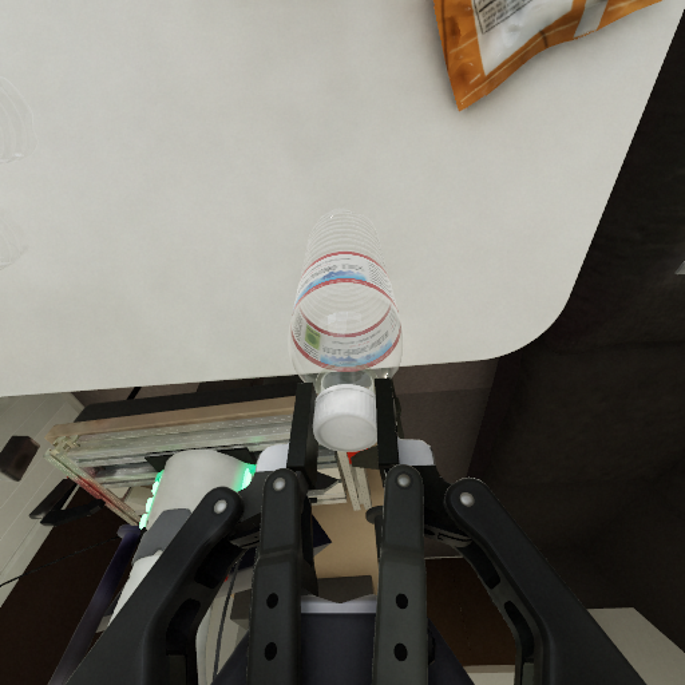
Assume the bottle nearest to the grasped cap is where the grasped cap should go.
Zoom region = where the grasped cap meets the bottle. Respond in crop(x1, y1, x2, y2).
crop(270, 330, 410, 470)
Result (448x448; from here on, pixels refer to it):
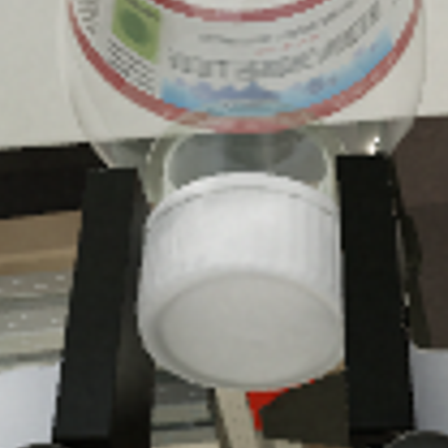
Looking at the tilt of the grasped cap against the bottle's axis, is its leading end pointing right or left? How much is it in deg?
3° right
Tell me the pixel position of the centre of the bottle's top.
(247, 180)
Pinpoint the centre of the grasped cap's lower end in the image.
(248, 243)
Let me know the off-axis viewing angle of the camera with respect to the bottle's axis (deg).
47
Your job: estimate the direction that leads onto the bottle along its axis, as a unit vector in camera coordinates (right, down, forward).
[-0.01, -0.63, 0.78]
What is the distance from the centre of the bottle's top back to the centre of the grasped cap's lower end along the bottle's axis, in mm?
11
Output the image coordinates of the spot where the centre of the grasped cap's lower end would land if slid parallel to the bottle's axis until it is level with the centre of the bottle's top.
(246, 182)
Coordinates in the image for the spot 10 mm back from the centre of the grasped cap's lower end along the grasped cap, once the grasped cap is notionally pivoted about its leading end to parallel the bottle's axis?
(249, 304)
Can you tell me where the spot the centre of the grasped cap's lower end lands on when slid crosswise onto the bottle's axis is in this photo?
(248, 241)
